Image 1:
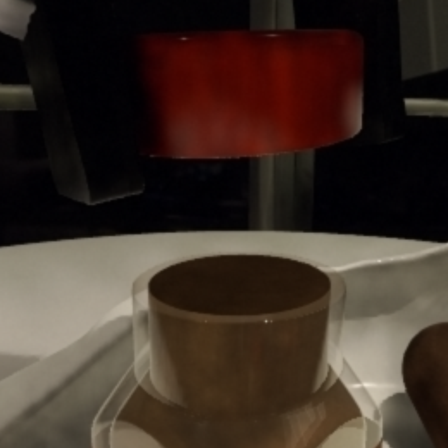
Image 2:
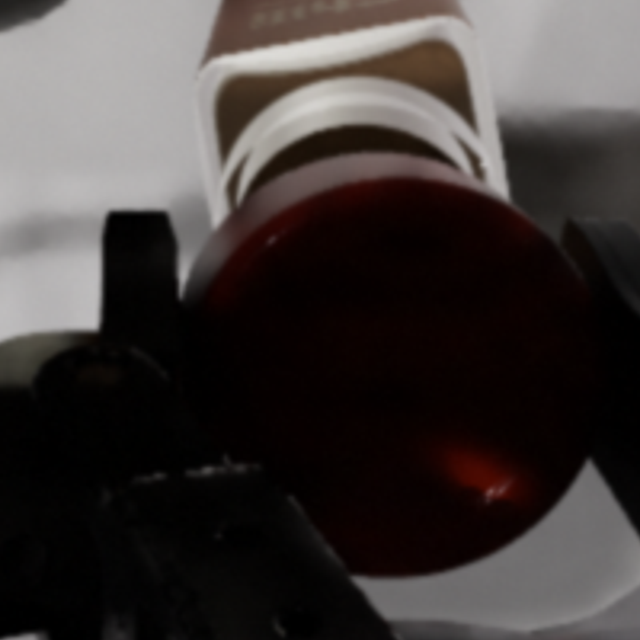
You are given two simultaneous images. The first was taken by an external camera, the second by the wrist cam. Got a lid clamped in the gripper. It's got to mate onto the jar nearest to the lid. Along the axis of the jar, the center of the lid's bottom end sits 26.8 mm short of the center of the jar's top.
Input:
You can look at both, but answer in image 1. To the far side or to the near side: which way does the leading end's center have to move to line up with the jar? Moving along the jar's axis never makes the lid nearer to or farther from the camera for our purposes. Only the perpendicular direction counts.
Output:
Near side

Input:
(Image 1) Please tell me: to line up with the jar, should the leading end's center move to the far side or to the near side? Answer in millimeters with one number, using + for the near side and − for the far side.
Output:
+1.3

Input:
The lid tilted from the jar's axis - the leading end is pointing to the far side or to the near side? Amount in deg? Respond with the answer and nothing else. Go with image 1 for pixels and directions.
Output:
Far side, 10.2°

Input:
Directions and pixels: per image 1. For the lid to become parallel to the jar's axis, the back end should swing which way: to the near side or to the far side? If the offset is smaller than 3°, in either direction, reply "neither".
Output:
Far side

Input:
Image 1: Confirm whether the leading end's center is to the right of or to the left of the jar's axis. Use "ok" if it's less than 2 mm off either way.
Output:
ok

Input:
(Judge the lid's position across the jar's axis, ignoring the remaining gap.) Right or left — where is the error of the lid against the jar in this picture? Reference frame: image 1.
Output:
Left

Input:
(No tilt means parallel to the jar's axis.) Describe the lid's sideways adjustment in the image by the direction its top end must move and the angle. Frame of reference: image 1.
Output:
Right, 3.3°

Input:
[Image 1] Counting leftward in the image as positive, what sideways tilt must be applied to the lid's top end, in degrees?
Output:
-3.3°
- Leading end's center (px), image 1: x=233, y=128
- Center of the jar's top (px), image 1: x=240, y=277
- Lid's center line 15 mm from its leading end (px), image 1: x=228, y=36
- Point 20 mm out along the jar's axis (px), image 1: x=241, y=168
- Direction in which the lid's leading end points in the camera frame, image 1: [0.03, 0.94, 0.34]
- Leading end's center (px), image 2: x=369, y=341
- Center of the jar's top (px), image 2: x=359, y=243
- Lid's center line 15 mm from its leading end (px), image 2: x=396, y=386
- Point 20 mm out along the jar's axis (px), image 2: x=363, y=302
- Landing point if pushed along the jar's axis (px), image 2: x=362, y=257
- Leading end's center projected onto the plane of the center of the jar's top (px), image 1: x=232, y=275
